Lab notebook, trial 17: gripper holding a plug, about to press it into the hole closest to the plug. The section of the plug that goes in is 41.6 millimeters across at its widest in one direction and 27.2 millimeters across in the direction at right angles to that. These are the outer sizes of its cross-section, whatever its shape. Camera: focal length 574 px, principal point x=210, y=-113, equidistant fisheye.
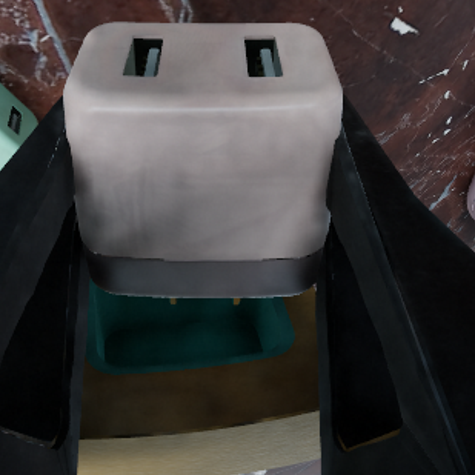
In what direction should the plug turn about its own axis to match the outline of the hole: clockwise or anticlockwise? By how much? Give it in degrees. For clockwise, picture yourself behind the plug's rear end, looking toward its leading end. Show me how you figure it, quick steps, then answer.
Across its leading end, its midline runs from x=170, y=295 to x=239, y=296
Matched to the hole, that would run from x=170, y=300 to x=238, y=291
So it's rolled about 10° clockwise
=> 10° anticlockwise

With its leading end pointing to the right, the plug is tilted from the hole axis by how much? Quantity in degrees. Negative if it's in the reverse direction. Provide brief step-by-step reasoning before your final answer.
Leading end at x=204, y=296
50 mm back along its center line: x=203, y=113
If it were straight, that would be at x=211, y=112
The difference has a component of 7.6 px to the left
At about 6.29 px/mm, that's 7.6 / 6.29 = 1.2 mm
Its rear end leans asin(1.2 / 50) = 1° that way, so its leading end points to the right
=> 1

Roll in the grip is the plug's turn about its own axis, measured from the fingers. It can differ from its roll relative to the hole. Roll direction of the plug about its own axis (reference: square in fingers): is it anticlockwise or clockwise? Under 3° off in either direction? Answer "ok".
ok

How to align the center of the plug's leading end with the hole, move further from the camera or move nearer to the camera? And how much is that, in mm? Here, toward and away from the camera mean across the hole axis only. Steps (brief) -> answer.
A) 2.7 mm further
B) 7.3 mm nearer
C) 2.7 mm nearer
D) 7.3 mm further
Leading end at x=204, y=296, hole at x=185, y=315
Gap along the axis ≈ 18.5 mm
Pushed straight in, it lands at x=203, y=339
Its miss has a component of 24.1 px nearer to the camera
Scale that way ≈ 3.28 px/mm
Offset = 24.1 / 3.28 = 7.3 mm
=> D
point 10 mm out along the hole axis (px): x=185, y=292
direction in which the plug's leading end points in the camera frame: [0.00, 0.97, 0.23]
